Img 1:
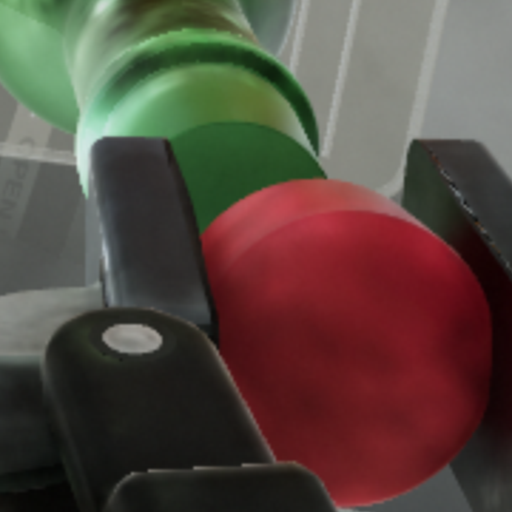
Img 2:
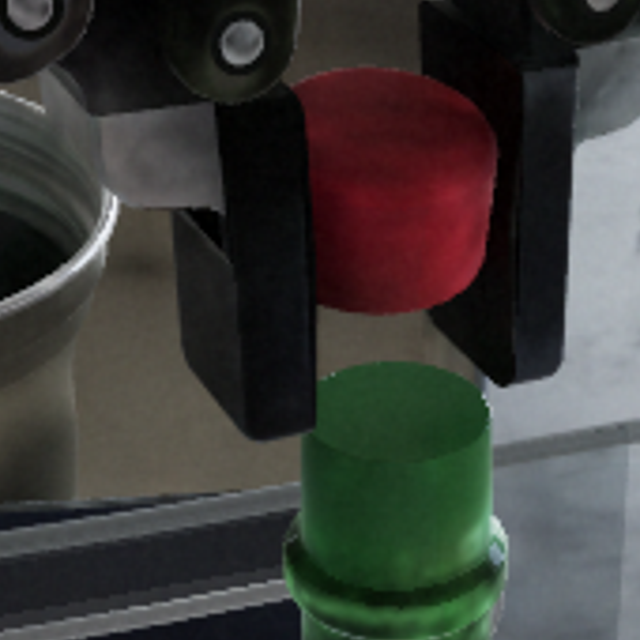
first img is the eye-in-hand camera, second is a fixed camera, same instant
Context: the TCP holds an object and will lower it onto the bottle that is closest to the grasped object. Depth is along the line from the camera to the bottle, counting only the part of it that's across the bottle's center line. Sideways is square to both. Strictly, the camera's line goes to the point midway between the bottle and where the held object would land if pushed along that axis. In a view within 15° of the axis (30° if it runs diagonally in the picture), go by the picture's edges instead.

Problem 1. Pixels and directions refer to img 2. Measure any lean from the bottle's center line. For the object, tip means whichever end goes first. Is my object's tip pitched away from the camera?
Yes.

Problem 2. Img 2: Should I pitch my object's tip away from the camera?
No.
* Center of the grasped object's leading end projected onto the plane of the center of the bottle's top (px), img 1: (263, 214)
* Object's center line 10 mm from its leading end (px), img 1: (338, 350)

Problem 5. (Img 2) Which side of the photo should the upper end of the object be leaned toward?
The left.

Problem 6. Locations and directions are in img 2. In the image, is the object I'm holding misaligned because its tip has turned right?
No
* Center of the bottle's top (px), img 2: (396, 409)
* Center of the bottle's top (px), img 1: (227, 224)
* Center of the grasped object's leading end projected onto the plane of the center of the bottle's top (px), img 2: (371, 421)
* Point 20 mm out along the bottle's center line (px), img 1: (264, 315)
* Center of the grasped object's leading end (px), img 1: (310, 315)
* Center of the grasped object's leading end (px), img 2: (370, 242)
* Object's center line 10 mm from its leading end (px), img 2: (375, 163)

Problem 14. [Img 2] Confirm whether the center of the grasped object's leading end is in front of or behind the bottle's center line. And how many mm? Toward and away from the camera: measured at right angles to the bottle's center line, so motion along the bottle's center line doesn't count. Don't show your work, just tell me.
In front, 2 mm
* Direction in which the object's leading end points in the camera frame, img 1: [-0.03, -0.10, 0.99]
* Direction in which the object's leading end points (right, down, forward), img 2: [-0.16, 0.67, 0.72]

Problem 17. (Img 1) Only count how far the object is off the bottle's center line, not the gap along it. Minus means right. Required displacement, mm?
4 mm

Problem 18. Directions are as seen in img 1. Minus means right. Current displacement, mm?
-4 mm
